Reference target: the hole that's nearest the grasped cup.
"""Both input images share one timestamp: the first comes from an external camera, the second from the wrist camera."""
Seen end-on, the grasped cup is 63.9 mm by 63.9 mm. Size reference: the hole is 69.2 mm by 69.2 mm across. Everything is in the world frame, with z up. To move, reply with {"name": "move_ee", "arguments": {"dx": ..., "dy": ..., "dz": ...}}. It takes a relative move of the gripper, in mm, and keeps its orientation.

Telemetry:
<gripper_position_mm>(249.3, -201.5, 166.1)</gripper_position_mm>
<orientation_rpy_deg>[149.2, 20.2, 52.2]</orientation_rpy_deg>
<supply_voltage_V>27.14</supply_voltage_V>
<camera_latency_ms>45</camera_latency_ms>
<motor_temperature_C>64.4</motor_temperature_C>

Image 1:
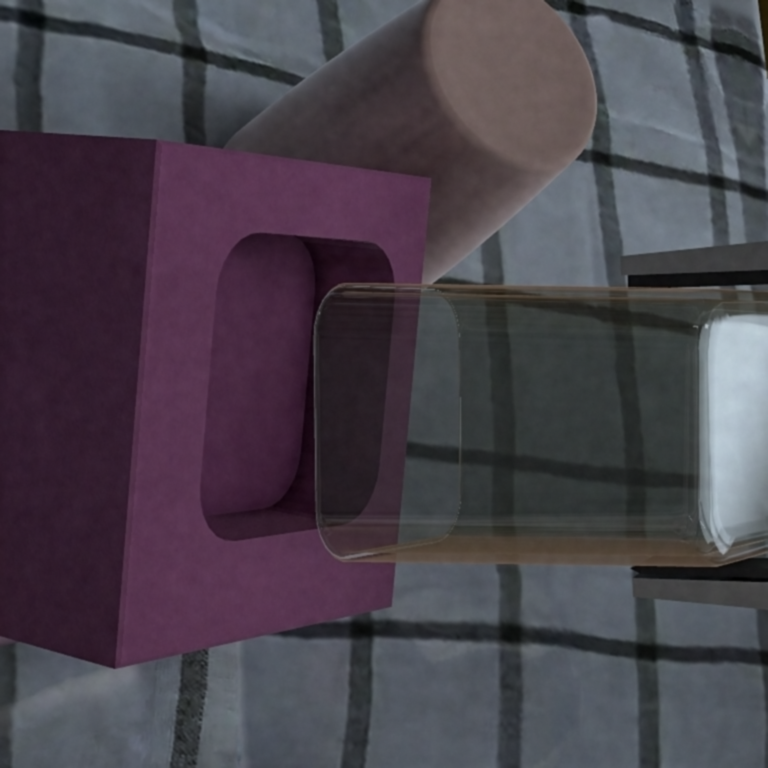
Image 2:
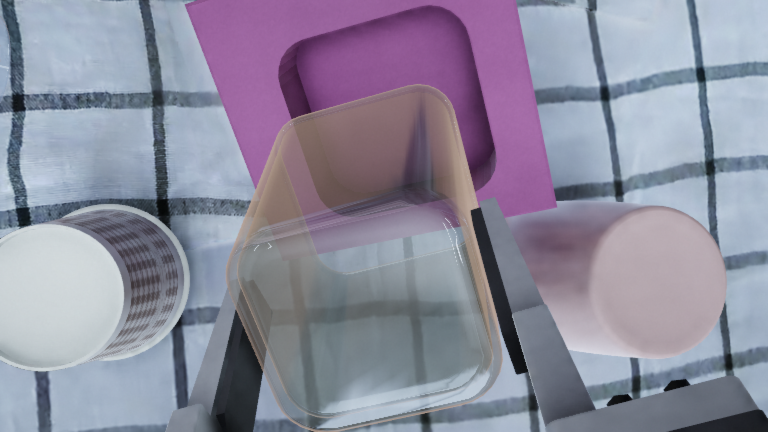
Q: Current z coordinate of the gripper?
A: 166.1
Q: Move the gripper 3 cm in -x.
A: {"name": "move_ee", "arguments": {"dx": -30.0, "dy": 0.0, "dz": 0.0}}
